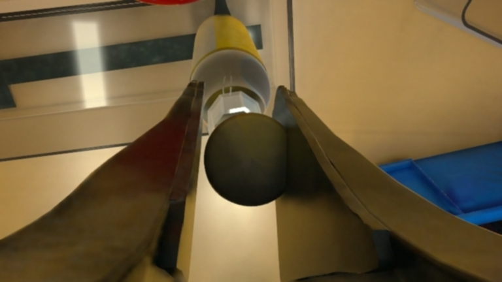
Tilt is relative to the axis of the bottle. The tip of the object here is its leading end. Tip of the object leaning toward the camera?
No
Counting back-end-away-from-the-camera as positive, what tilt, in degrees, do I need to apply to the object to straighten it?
36 degrees
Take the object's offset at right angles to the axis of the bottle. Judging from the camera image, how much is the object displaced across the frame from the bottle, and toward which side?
1.1 mm toward the right
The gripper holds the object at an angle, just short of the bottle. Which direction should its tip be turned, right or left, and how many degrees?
Right, 6 degrees
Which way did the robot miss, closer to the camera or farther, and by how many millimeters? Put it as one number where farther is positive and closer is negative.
+5.1 mm
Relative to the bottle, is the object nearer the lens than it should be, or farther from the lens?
Farther
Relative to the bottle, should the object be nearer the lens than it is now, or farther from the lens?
Nearer
